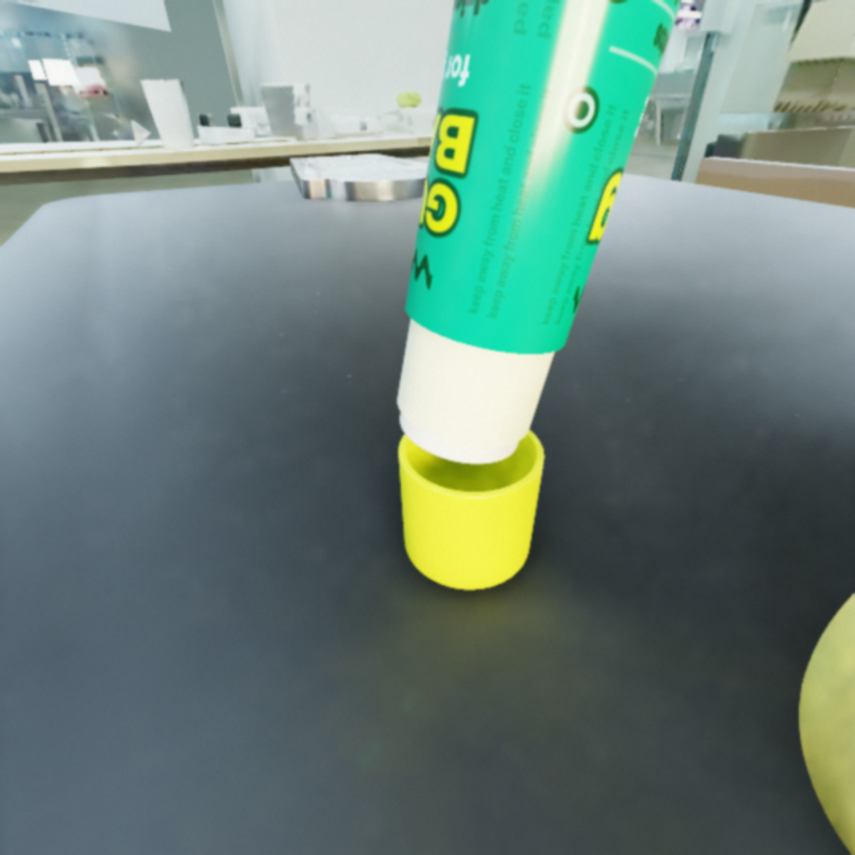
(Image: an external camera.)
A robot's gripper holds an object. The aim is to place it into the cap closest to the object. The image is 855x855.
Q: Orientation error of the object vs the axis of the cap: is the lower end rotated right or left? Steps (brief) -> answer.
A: Lower end at (458,430)
50 mm back along its center line: (525,159)
If it were straight, that would be at (466,154)
The difference has a component of 60.4 px right
At about 6.62 px/mm, that's 60.4 / 6.62 = 9.1 mm
Its top leans asin(9.1 / 50) = 10° that way, so its lower end points left
Final answer: left
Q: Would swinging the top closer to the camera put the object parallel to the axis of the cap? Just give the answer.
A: yes
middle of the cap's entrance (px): (470,448)
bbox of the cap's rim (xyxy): [405, 412, 536, 492]
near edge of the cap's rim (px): (469,492)
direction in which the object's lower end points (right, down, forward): [-0.18, 0.85, 0.50]
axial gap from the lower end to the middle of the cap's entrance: 4.5 mm
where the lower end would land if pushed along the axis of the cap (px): (457,448)
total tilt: 12°
